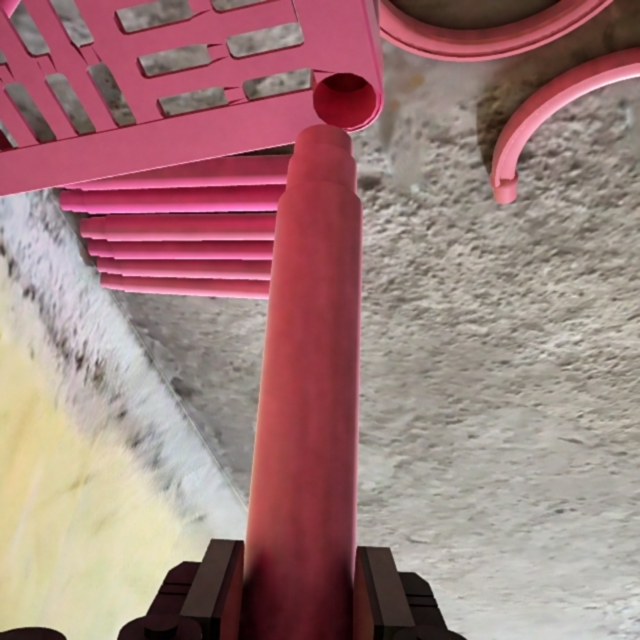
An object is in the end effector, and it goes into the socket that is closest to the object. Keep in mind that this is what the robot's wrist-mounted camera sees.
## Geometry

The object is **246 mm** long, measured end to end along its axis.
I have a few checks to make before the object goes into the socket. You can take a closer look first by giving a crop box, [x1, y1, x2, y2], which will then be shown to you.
[140, 0, 530, 390]
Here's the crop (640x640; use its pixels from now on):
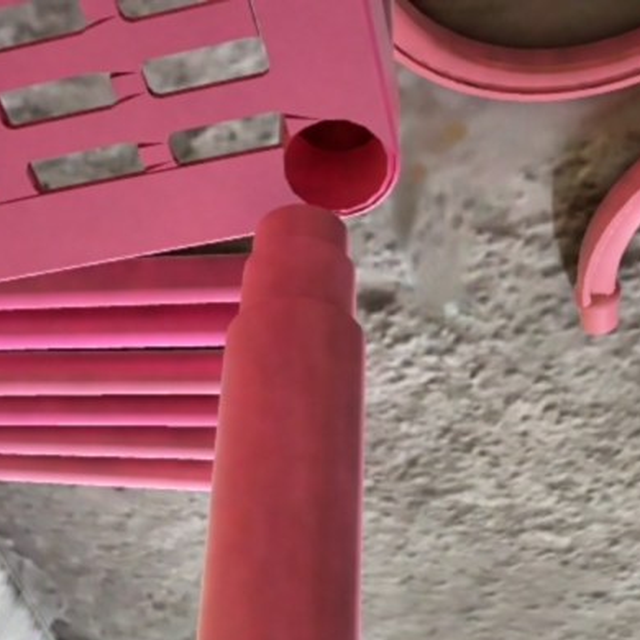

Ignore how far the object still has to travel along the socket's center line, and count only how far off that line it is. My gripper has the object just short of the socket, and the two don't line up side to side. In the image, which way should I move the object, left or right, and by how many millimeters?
Right, 6 mm

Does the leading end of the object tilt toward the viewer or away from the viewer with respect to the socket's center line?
Toward

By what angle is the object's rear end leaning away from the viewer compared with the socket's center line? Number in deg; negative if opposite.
10

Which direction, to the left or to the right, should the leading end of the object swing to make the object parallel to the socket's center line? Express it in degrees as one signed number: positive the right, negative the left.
0

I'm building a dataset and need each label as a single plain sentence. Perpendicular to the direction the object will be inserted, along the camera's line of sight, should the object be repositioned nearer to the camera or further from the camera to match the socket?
It should be repositioned further from the camera.

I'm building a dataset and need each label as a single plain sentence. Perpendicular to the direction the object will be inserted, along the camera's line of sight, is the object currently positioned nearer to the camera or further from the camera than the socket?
It is positioned nearer to the camera.

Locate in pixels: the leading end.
[302, 239]

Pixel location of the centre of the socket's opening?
[335, 166]

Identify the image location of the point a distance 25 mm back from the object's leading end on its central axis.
[295, 345]

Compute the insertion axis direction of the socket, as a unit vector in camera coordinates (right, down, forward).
[0.04, -0.77, 0.64]

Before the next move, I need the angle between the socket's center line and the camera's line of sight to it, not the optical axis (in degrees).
33°

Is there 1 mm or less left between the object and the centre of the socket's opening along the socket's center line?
No

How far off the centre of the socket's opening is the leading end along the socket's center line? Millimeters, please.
28 mm

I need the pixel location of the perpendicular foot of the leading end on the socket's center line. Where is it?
[332, 253]

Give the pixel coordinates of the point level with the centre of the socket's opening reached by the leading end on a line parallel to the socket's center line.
[307, 152]
